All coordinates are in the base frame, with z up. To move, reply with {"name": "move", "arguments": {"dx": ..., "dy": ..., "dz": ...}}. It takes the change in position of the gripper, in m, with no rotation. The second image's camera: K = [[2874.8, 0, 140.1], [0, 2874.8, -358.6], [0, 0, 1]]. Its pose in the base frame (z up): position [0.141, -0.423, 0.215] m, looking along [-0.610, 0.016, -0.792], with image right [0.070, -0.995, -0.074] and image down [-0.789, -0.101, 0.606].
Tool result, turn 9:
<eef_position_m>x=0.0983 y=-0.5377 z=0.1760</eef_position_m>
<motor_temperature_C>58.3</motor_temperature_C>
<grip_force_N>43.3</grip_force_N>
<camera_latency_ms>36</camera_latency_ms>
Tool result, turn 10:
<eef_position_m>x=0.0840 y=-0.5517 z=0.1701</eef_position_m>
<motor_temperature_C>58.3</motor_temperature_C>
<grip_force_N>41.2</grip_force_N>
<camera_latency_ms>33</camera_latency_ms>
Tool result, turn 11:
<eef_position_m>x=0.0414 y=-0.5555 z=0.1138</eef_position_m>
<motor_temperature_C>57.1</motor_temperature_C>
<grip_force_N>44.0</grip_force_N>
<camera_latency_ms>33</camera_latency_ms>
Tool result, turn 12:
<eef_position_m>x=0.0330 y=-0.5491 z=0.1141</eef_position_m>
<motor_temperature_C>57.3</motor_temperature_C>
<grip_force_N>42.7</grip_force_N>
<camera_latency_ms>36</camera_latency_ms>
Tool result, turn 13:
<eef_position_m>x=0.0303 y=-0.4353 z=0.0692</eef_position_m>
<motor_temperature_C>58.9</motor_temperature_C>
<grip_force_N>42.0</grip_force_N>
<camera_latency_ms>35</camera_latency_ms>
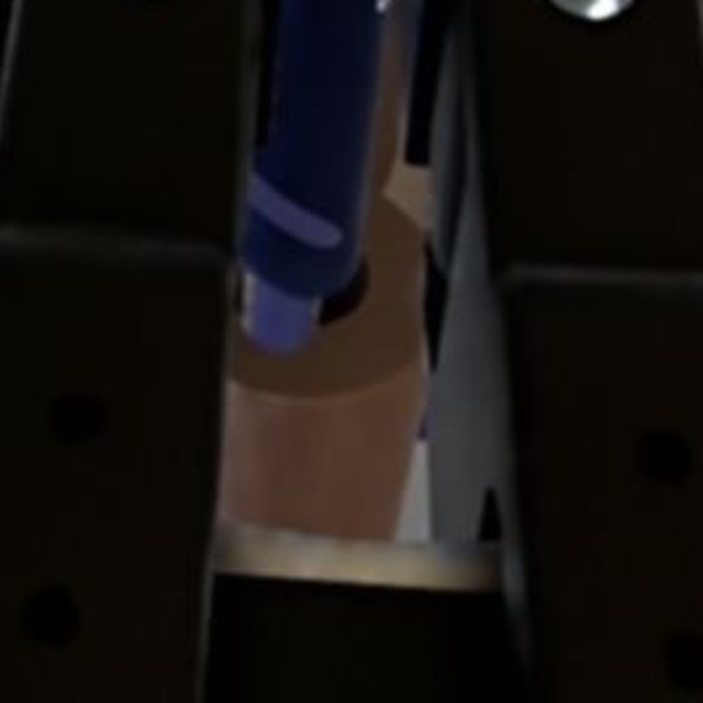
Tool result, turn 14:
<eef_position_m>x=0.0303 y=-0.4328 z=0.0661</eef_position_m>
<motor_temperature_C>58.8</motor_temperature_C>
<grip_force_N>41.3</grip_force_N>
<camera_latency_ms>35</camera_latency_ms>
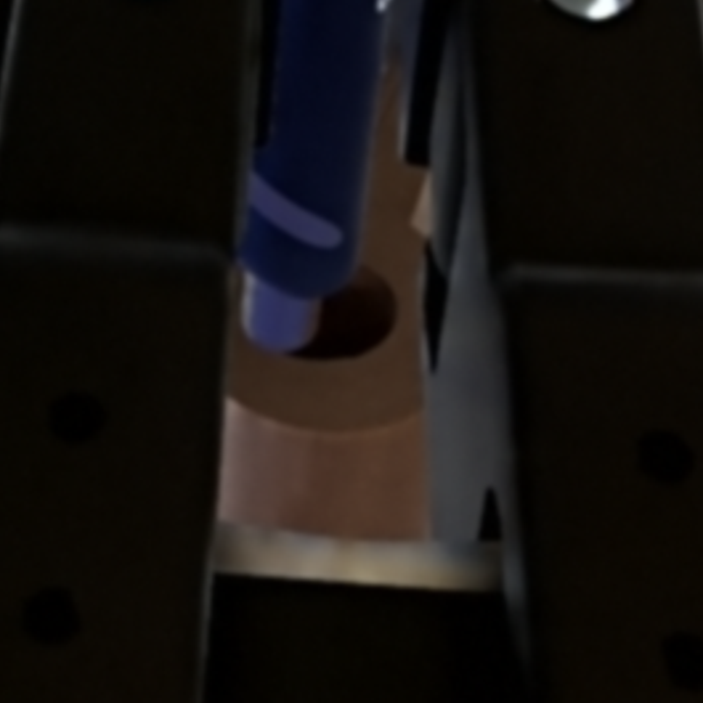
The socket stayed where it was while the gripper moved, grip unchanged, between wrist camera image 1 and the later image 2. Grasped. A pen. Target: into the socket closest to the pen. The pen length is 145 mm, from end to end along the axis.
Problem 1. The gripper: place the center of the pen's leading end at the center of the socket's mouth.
{"name": "move", "arguments": {"dx": -0.0082, "dy": -0.0042, "dz": -0.0094}}

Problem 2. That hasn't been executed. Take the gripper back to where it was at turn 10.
{"name": "move", "arguments": {"dx": 0.0537, "dy": -0.1189, "dz": 0.1040}}
